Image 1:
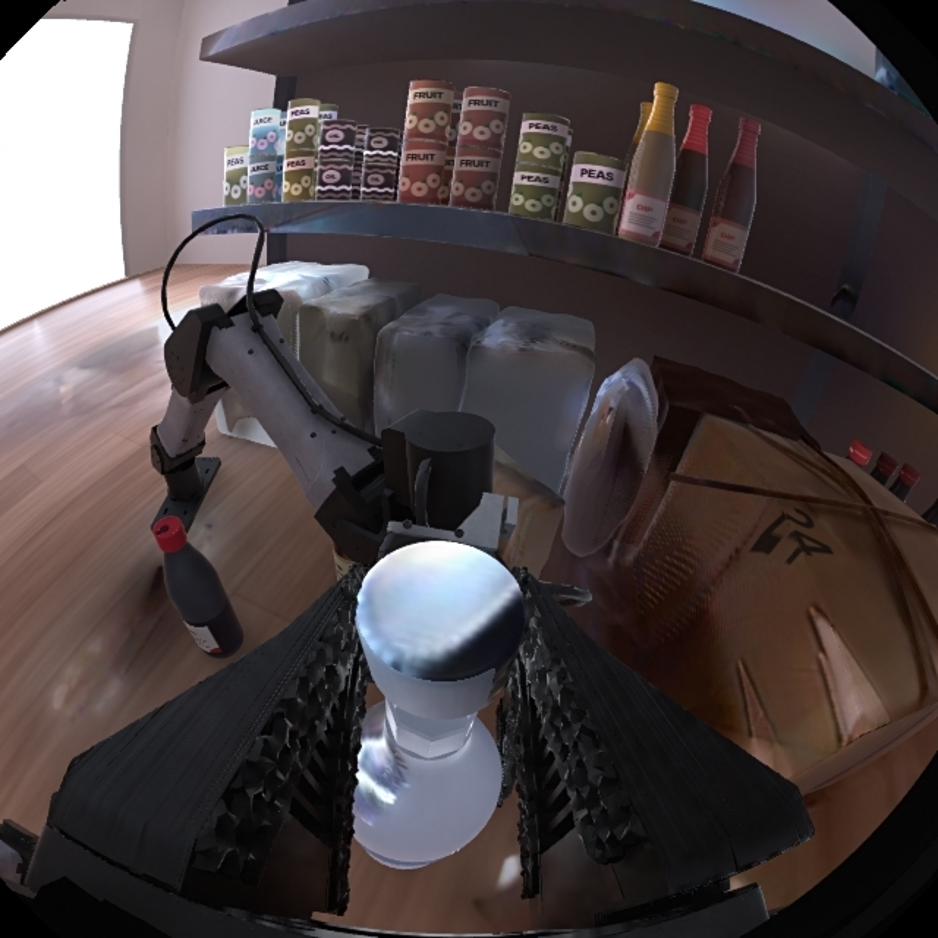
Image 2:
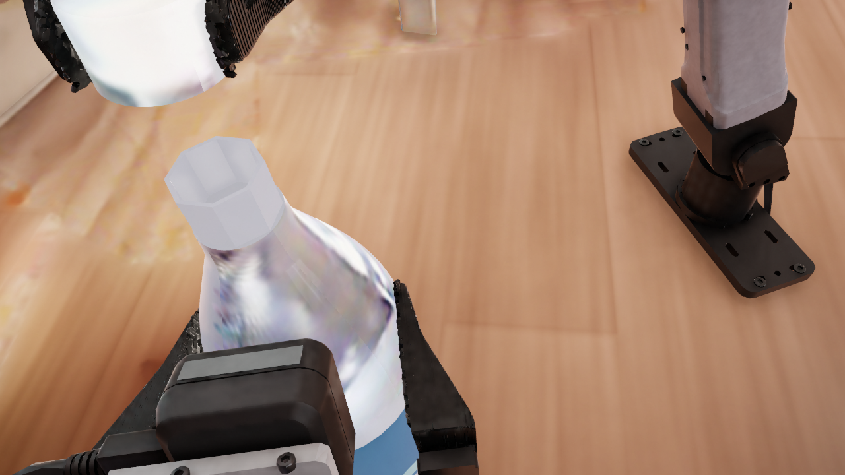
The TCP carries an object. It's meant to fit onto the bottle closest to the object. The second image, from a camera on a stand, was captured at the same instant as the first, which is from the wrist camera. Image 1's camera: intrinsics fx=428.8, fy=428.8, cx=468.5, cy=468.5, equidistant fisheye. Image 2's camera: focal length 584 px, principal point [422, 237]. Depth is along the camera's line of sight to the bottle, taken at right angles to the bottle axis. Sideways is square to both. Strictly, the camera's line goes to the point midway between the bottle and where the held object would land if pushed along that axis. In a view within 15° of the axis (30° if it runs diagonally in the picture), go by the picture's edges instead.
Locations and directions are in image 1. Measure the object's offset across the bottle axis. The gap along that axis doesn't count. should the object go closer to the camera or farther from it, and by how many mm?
farther from the camera, 3.2 mm

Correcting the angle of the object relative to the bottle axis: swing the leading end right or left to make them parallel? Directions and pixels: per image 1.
left

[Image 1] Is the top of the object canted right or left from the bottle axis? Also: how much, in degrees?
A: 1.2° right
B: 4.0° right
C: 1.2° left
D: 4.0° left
D

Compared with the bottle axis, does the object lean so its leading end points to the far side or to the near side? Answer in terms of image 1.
far side

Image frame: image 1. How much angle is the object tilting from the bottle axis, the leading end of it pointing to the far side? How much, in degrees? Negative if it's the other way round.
2.2
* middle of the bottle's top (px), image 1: [432, 696]
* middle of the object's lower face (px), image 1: [439, 653]
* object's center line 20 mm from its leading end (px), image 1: [439, 608]
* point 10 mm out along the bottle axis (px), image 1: [434, 683]
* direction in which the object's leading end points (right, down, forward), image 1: [-0.05, 0.79, 0.61]
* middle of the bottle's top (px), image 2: [215, 169]
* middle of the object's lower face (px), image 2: [166, 67]
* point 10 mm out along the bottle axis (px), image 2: [202, 145]
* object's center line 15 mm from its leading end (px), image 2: [143, 12]
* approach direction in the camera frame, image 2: [0.08, 0.60, 0.79]
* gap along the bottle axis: 34.0 mm
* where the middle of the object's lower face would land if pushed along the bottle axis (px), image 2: [215, 162]
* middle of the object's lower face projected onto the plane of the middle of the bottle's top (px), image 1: [432, 706]

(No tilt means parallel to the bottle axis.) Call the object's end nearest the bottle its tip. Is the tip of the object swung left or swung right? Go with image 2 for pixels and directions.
It's swung left.

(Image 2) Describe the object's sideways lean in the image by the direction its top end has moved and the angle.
Right, 4.5°
